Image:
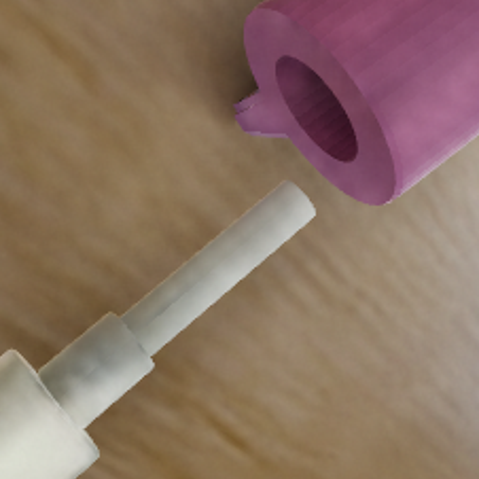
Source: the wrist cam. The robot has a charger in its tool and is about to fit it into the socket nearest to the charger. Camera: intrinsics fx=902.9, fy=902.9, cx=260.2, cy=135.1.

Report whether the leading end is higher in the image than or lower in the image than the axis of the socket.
lower
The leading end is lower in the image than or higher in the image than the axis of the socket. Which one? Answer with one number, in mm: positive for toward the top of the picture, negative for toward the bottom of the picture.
-5.0
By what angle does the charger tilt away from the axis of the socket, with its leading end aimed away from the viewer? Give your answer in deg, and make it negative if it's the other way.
-1
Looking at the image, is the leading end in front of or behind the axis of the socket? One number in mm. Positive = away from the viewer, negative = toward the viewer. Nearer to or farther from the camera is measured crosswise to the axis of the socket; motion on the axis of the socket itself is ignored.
-1.0
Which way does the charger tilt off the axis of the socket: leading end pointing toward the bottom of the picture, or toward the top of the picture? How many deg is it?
up, 3°
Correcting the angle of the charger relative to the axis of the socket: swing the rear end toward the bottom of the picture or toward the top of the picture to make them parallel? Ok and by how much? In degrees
up, 3°
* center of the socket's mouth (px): [315, 109]
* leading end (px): [299, 198]
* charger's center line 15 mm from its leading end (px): [150, 323]
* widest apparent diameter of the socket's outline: 126 px
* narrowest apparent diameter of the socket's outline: 46 px
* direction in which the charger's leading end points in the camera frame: [0.75, -0.60, 0.29]
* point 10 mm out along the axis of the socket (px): [218, 178]
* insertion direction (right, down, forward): [0.78, -0.55, 0.30]
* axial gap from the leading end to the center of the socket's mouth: 5.8 mm
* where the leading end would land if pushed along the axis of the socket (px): [355, 156]
